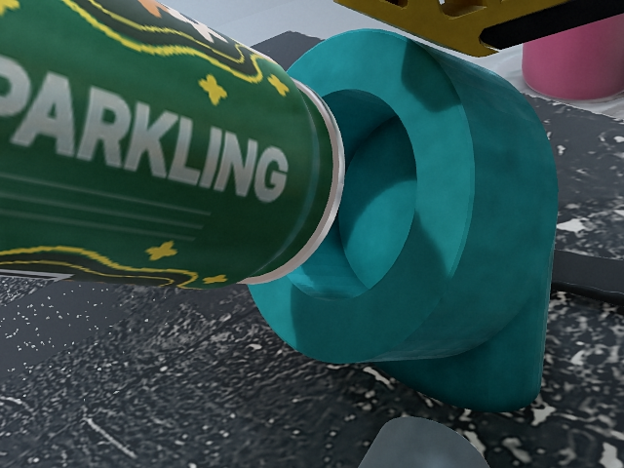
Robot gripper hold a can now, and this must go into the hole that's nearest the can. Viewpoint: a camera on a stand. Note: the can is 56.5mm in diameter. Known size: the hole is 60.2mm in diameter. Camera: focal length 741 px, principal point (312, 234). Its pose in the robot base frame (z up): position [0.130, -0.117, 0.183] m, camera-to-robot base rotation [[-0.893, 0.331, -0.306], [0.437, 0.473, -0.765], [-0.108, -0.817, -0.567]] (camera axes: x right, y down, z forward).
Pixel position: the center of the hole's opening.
(334, 194)
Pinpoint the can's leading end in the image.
(255, 178)
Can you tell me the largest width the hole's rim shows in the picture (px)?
213
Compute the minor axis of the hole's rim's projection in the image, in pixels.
147
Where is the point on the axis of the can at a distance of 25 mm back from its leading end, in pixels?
(185, 160)
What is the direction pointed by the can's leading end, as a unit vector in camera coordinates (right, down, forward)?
[0.56, 0.10, 0.82]
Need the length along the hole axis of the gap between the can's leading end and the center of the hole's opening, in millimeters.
32.3
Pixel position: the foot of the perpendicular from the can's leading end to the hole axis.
(243, 180)
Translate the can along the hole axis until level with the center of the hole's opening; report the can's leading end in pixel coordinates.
(346, 193)
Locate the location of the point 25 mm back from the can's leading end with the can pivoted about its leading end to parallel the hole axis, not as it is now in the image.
(168, 164)
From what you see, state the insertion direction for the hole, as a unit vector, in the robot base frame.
[-0.84, -0.16, -0.52]
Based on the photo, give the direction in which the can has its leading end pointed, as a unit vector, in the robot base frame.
[-0.72, -0.34, -0.61]
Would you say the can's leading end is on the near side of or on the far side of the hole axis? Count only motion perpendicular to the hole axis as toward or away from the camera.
Near side
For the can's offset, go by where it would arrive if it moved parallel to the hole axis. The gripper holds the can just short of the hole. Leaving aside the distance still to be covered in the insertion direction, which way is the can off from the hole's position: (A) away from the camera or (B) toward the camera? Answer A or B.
B
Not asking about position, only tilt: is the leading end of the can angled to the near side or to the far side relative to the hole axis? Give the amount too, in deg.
13 degrees to the far side
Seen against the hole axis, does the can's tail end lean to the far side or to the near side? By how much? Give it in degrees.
13 degrees to the near side
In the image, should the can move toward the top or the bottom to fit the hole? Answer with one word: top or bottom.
bottom
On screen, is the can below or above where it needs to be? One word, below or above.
above
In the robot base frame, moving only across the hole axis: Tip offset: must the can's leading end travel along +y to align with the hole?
No
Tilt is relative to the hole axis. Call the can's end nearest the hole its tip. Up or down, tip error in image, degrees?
Down 4°
